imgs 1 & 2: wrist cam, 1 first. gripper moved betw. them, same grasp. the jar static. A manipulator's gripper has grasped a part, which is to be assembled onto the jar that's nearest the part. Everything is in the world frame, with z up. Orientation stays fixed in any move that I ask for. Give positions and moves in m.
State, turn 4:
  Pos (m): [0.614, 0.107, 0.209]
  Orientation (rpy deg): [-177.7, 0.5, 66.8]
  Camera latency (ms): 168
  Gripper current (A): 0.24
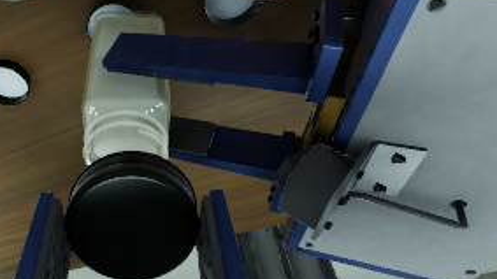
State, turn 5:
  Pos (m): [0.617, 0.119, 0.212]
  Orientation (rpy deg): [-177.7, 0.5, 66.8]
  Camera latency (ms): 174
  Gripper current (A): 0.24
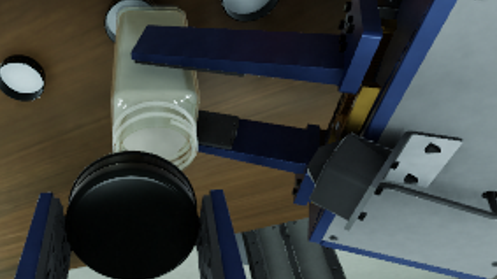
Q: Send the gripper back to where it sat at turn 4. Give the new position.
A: [0.614, 0.107, 0.209]
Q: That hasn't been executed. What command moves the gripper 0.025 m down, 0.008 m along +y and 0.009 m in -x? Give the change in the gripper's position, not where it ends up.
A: [-0.009, 0.008, -0.025]
